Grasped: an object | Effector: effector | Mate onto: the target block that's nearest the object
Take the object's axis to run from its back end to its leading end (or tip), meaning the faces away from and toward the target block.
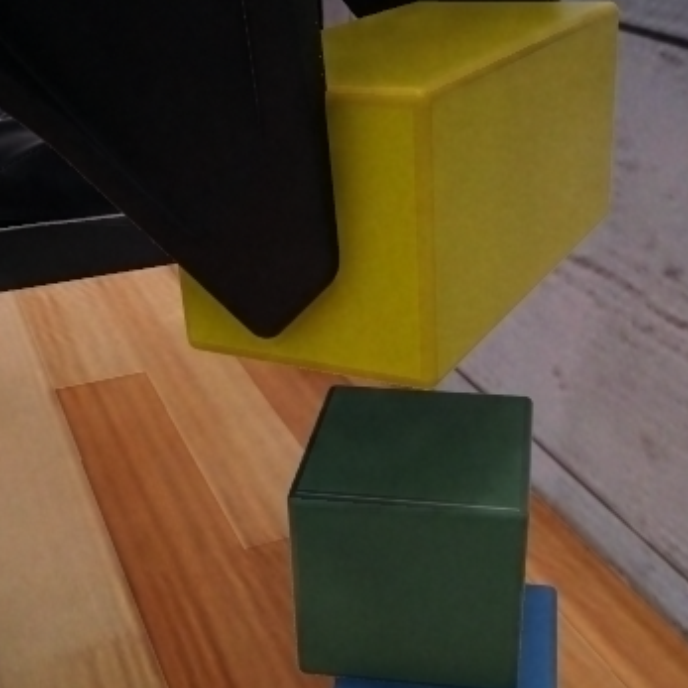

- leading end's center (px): (425, 276)
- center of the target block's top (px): (418, 440)
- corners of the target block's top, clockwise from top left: (328, 381), (532, 393), (528, 512), (285, 494)
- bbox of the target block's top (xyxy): [285, 381, 532, 512]
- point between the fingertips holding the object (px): (439, 211)
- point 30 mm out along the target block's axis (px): (420, 219)
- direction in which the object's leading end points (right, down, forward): [0.05, 0.90, 0.43]
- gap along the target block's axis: 21.8 mm
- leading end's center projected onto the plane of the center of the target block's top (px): (424, 429)
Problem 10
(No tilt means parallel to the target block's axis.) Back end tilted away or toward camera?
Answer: away
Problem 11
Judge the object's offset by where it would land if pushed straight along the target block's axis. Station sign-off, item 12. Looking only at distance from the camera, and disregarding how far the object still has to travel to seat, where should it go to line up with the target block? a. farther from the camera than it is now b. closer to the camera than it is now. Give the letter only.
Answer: b
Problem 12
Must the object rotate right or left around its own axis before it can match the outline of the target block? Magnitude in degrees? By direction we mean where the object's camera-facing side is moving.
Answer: 19° right
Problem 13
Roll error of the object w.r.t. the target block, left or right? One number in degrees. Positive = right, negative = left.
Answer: -19
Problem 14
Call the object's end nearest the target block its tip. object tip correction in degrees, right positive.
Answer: -2
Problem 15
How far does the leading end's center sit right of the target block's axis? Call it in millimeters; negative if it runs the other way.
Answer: +0.8
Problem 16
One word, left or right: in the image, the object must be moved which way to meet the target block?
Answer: left
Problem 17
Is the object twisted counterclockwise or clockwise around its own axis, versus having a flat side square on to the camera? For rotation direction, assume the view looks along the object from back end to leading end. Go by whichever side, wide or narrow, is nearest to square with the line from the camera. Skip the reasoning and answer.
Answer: clockwise
